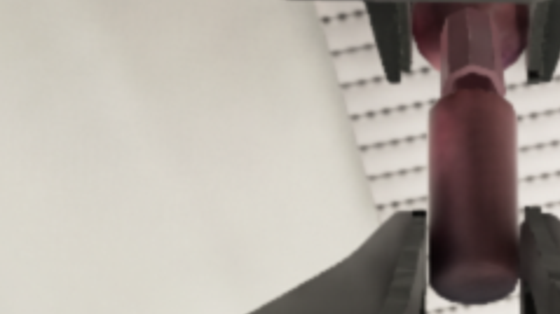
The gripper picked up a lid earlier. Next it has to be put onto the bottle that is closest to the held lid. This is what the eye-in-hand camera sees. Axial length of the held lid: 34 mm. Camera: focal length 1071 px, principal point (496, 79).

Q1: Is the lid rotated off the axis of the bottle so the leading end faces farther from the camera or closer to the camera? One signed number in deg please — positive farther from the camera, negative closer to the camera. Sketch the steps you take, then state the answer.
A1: Leading end at (472, 114)
30 mm back along its center line: (474, 265)
If it were straight, that would be at (475, 205)
The difference has a component of 71.1 px farther from the camera
At about 5.44 px/mm, that's 71.1 / 5.44 = 13.1 mm
Its rear end leans asin(13.1 / 30) = 26° that way, so its leading end points closer to the camera
Answer: -26
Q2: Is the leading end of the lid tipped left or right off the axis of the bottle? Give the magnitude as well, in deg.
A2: 1 degree right
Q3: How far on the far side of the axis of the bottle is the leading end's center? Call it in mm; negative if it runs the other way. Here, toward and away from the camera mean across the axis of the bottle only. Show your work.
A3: Leading end at (472, 114), bottle at (473, 94)
Gap along the axis ≈ 14.4 mm
Pushed straight on, it lands at (471, 80)
Its miss has a component of 14.2 px closer to the camera
Scale that way ≈ 4.77 px/mm
Offset = 14.2 / 4.77 = 3.0 mm
Answer: -3.0
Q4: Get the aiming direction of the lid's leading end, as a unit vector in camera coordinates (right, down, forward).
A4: [-0.02, -0.78, 0.63]
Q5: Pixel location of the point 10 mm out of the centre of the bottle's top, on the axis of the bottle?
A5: (474, 118)
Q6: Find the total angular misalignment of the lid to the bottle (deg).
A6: 26
